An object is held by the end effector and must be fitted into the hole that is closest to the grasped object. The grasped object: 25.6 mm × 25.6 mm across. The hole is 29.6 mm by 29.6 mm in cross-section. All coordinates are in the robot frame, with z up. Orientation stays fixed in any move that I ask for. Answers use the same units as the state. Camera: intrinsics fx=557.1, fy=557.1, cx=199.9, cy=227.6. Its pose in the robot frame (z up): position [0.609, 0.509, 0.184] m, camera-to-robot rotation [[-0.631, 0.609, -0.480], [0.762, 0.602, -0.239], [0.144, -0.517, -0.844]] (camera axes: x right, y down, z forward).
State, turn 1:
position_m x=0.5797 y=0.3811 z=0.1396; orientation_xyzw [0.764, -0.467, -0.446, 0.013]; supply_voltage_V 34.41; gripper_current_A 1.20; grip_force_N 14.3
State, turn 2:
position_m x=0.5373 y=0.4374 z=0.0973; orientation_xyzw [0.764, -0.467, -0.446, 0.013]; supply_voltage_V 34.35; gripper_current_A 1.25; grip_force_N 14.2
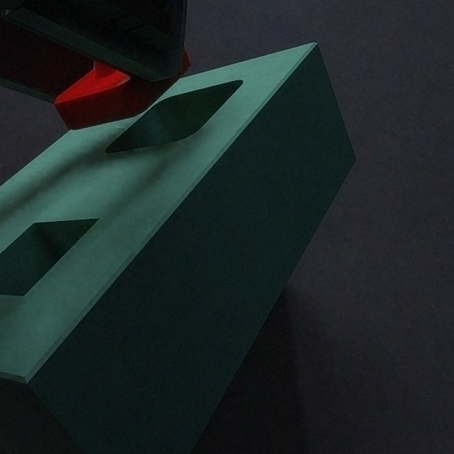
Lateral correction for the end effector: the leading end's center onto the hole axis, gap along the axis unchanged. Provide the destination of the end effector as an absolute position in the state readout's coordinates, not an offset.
x=0.5306 y=0.4396 z=0.0993
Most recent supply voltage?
34.35 V
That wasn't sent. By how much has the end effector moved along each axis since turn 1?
x=-0.0424 y=0.0563 z=-0.0423
